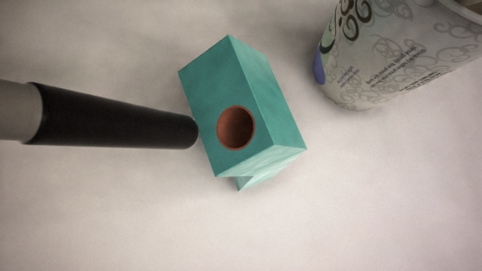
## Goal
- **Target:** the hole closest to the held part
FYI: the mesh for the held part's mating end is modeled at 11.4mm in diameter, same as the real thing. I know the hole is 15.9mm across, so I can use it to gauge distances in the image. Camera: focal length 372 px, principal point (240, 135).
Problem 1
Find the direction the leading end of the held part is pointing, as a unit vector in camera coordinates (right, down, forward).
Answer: [0.50, 0.07, 0.86]
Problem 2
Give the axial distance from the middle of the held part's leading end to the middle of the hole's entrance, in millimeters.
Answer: 28 mm
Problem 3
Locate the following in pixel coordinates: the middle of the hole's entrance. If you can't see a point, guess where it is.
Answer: (235, 127)
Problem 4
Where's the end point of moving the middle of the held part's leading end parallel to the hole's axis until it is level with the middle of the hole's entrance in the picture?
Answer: (235, 139)
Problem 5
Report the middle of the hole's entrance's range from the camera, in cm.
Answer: 14.3 cm
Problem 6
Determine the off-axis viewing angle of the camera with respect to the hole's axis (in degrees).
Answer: 32.1°
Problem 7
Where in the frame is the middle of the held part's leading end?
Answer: (188, 133)
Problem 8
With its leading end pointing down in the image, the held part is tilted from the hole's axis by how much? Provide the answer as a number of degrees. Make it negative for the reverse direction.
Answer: -0.4
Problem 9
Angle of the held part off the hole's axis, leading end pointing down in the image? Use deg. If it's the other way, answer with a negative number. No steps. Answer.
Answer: -0.4
